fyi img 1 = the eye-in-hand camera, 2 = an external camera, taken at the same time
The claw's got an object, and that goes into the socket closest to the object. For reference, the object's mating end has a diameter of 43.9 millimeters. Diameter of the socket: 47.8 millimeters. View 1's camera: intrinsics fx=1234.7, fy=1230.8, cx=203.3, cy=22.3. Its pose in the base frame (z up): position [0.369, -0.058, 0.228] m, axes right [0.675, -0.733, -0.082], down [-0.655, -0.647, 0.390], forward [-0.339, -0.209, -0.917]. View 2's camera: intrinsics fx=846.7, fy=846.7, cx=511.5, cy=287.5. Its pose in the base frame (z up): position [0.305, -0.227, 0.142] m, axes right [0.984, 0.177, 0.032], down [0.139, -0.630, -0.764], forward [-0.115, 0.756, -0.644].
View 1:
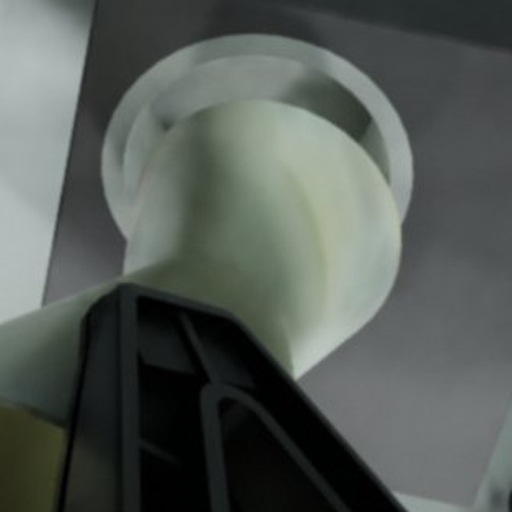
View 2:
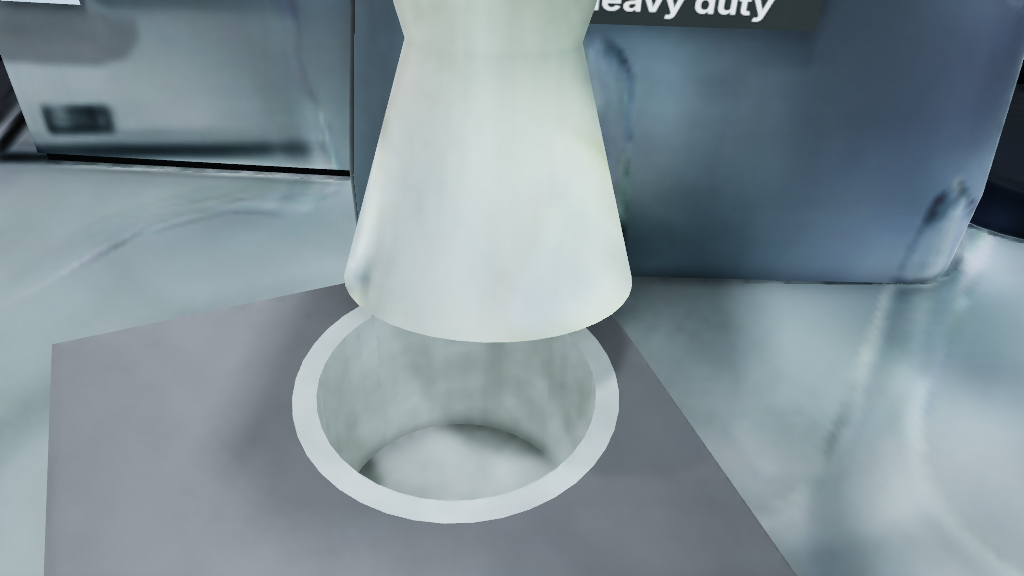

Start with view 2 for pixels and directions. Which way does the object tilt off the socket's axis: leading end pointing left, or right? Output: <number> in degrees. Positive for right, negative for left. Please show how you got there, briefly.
Leading end at (489, 270)
30 mm back along its center line: (493, 75)
If it were straight, that would be at (492, 93)
The difference has a component of 1.7 px right
At about 7.4 px/mm, that's 1.7 / 7.4 = 0.2 mm
Its rear end leans asin(0.2 / 30) = 0° that way
So: 0
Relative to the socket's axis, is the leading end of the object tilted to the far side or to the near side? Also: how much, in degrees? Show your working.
If it were straight, the object would be seen about 51° from end-on
It's seen about 65° from end-on
Its rear end leans 65 - 51 = 14° to the far side, so its leading end points to the near side
So: 14° to the near side
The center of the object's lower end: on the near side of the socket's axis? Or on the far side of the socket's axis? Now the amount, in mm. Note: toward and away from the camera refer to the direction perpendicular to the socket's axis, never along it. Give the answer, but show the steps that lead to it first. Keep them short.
View 2: leading end at (489, 270), socket at (457, 384)
View 1: leading end at (262, 230), socket at (255, 176)
Let g be the gap along the axis, d the offset away from view 2's camera, and s the offset to the right in view 2
s ≈ 5.1 mm
In view 2 it looks 17.4 mm out along the axis: 0.69 g + 0.73 d - 0.02 s = 17.4
In view 1 it looks 8.5 mm out along the axis: 0.5 g - 0.39 d - 0.77 s = 8.5
Solving: g = 25.1 mm, d = 0.3 mm
So: 0.3 mm to the far side
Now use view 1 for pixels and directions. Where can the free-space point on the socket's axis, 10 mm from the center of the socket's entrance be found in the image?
(253, 205)
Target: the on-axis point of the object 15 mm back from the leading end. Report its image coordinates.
(239, 272)
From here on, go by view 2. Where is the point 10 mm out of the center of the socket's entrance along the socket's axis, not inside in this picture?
(456, 343)
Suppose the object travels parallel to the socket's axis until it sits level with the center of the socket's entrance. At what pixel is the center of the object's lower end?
(486, 382)
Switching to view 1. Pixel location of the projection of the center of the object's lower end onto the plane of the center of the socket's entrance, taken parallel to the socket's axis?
(268, 154)
